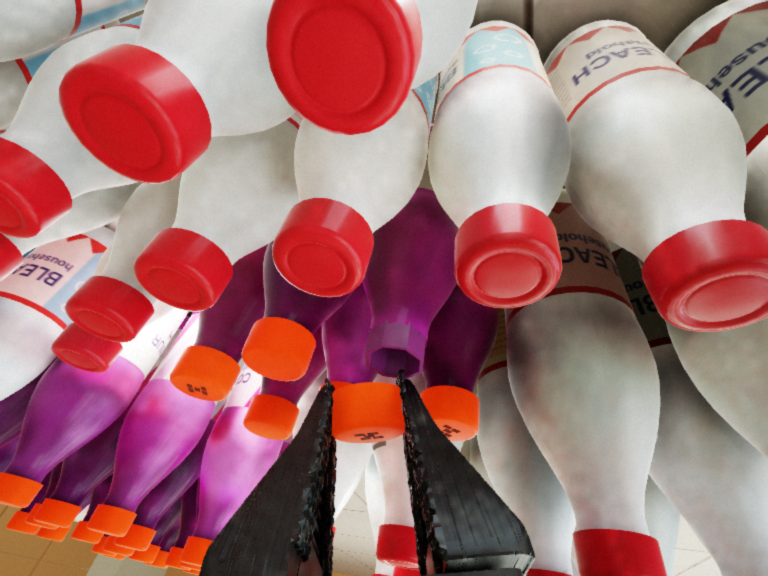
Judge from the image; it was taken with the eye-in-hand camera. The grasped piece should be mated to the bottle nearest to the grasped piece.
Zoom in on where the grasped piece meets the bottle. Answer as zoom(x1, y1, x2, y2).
zoom(270, 280, 460, 470)
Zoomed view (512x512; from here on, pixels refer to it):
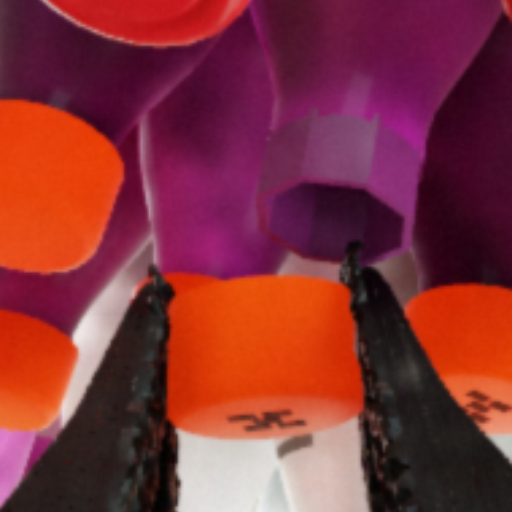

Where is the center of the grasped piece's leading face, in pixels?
(262, 310)

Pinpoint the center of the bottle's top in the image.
(334, 223)

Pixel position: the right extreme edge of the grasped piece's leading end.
(360, 306)

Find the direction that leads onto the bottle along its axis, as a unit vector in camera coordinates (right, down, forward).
[0.16, -0.73, 0.67]

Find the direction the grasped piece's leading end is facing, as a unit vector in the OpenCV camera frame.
[-0.07, -0.83, 0.56]

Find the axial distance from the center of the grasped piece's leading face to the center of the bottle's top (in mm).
8.8

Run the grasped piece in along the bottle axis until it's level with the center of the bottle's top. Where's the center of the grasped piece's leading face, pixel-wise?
(272, 259)

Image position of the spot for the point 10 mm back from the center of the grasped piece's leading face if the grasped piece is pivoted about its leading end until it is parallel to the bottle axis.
(249, 373)

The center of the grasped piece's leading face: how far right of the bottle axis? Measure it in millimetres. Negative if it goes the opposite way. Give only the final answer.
-8.3

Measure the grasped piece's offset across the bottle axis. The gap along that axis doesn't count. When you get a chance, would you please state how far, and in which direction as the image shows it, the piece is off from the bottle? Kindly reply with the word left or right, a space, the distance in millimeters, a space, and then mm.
left 8.3 mm

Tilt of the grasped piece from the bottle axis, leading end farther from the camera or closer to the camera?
Closer

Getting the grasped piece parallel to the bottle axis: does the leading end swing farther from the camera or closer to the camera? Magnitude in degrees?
7° farther

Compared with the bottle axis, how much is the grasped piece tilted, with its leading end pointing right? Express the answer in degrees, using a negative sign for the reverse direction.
-14

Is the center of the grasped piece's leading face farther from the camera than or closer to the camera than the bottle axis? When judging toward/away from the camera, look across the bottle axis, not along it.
Farther

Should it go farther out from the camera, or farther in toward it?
Farther in toward the camera, 14.0 mm.

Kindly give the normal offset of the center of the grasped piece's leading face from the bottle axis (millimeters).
16.2
